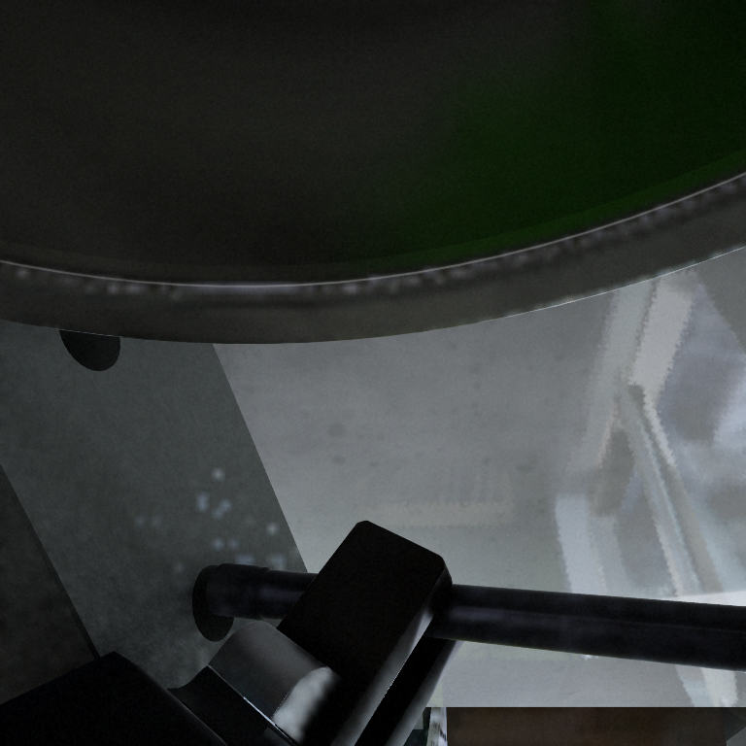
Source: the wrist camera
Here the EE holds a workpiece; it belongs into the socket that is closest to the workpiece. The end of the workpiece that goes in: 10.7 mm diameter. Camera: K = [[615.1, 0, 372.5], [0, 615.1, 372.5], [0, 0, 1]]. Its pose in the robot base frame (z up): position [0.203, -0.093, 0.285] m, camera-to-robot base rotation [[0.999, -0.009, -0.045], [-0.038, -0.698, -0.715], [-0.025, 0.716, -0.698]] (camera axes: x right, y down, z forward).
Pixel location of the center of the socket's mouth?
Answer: [214, 602]
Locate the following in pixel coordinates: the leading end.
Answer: [220, 588]
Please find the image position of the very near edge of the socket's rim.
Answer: [192, 606]
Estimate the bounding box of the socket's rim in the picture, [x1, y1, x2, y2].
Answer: [192, 564, 235, 641]
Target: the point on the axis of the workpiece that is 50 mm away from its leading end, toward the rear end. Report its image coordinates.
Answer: [442, 611]
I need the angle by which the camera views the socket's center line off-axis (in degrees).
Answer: 55°
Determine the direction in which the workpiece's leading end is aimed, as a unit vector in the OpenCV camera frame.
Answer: [-0.93, 0.04, 0.37]
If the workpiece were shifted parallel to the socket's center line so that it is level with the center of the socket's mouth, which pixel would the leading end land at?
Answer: [209, 590]
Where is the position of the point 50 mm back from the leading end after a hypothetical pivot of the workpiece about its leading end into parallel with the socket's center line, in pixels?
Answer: [438, 547]
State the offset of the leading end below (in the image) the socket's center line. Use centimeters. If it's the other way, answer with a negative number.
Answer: -0.26
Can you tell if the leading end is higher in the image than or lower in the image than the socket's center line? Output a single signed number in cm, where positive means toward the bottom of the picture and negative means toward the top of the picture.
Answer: -0.26
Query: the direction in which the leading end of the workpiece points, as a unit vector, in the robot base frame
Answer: [-0.94, -0.26, -0.20]
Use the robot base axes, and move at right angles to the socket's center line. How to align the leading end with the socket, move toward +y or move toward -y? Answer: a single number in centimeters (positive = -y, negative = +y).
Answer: 0.25
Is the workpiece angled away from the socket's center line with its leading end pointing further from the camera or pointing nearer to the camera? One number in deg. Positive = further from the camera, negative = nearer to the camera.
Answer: 1
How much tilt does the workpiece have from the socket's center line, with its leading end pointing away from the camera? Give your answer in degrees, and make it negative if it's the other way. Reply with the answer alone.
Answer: 1
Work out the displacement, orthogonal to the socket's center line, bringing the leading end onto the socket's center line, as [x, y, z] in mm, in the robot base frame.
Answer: [1.0, -2.5, 1.5]
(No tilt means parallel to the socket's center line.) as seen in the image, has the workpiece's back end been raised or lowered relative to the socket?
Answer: it's been lowered.
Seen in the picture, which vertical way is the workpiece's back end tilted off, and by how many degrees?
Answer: Down, 13°
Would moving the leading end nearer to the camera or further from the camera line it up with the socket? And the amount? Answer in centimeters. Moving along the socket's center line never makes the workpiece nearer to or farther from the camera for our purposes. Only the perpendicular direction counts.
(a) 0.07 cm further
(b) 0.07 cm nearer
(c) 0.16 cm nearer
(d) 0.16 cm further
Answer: d
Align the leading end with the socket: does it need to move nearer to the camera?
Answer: no
